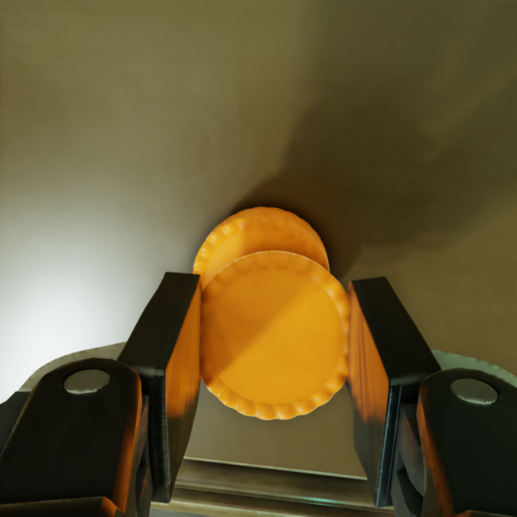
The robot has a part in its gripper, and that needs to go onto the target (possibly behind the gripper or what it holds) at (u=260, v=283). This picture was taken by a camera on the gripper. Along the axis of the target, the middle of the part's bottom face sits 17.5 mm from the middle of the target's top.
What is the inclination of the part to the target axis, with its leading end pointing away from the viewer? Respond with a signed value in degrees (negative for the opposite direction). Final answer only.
15
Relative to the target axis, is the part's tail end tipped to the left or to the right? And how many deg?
Right, 2°
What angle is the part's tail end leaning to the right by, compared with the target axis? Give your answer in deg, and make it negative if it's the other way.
2
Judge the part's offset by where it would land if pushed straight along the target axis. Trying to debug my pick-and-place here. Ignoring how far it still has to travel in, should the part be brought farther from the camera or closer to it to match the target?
Closer
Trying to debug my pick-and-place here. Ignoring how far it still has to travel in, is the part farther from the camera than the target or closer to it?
Farther
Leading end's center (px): (273, 330)
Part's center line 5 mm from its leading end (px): (273, 335)
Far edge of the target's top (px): (249, 345)
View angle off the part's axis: 12°
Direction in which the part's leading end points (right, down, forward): [0.02, -0.07, 1.00]
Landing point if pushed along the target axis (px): (278, 296)
